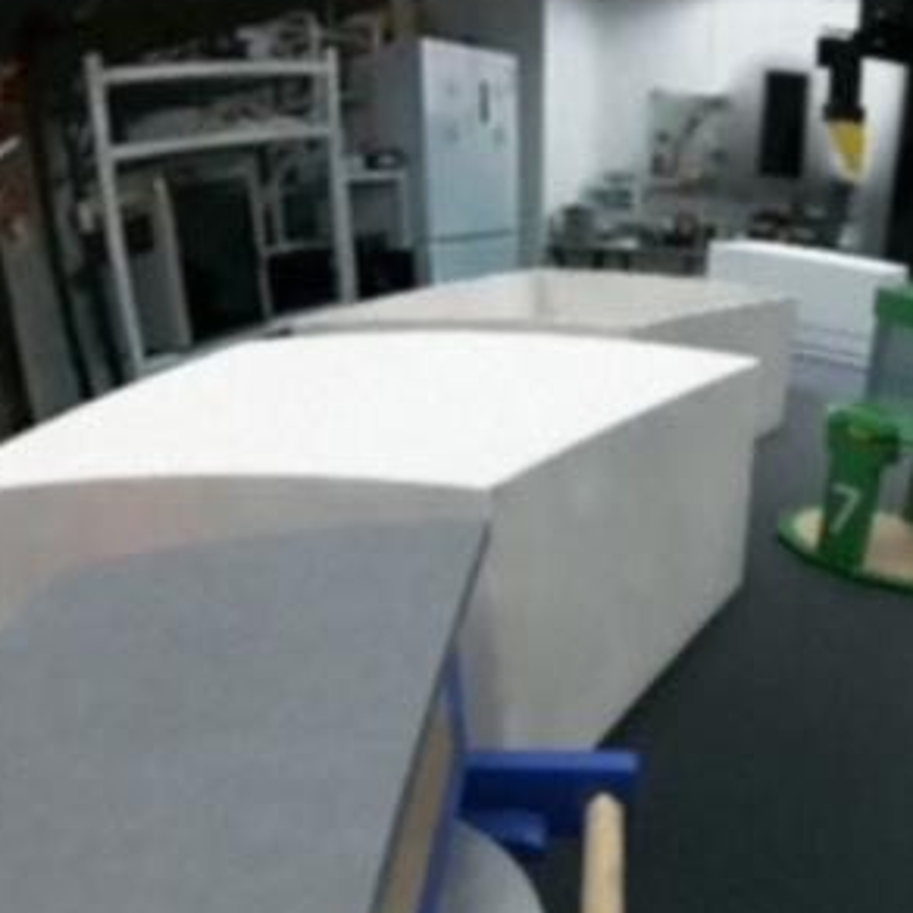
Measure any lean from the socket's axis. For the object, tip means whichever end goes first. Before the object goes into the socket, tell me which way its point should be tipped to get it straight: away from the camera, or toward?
Toward

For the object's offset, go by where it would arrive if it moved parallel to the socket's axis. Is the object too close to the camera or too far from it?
Too close

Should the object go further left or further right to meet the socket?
left
